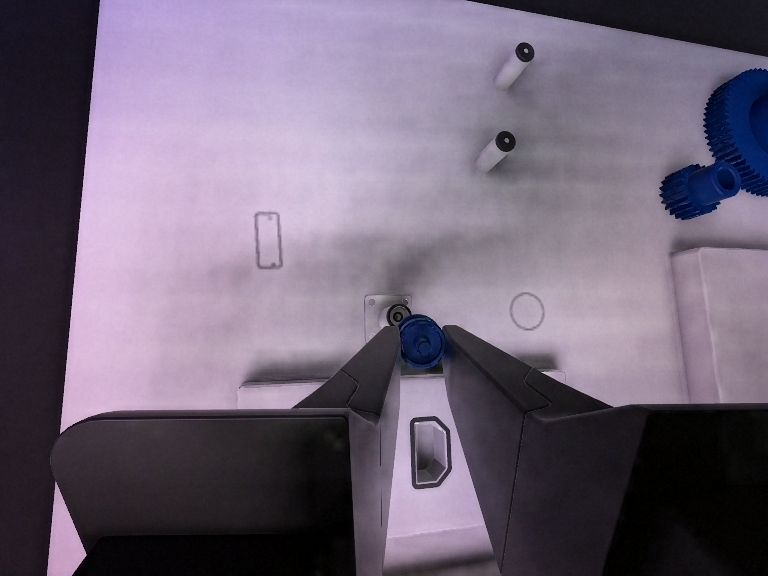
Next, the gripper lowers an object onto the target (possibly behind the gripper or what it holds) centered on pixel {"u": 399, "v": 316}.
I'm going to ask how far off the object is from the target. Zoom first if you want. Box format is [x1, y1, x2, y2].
[370, 290, 480, 400]
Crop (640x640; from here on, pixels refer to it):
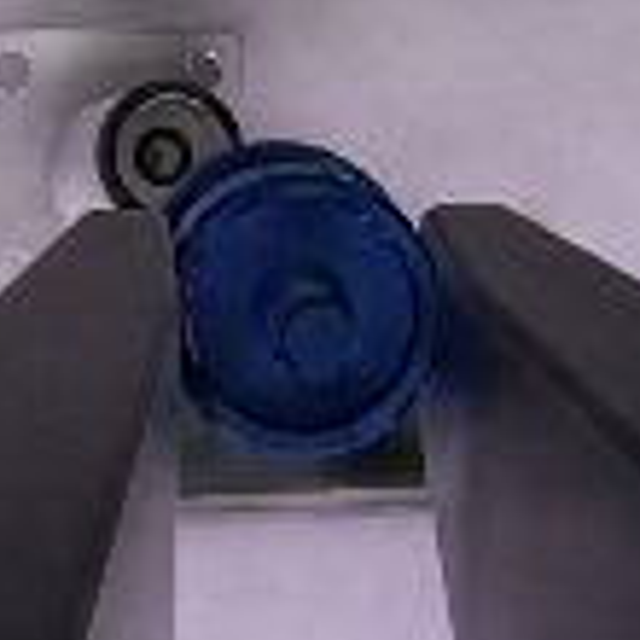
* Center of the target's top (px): (173, 154)
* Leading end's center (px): (275, 275)
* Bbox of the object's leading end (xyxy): [138, 139, 411, 412]
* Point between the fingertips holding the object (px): (262, 309)
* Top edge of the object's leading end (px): (256, 140)
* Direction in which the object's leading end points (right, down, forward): [0.00, 0.00, 1.00]
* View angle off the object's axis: 9 deg
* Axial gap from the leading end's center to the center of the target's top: 4 mm
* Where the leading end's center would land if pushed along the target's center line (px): (255, 276)
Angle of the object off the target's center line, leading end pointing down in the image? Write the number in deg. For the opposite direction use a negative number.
-6
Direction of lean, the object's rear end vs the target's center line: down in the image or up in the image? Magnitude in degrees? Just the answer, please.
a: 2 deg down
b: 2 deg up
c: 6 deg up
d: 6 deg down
d
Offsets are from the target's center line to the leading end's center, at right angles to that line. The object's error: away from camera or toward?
Away from the camera.
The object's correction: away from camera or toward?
Toward the camera.
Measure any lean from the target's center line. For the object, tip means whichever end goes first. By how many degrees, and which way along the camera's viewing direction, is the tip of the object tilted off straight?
13° away from the camera
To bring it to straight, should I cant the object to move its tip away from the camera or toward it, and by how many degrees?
Tip toward the camera, 13°
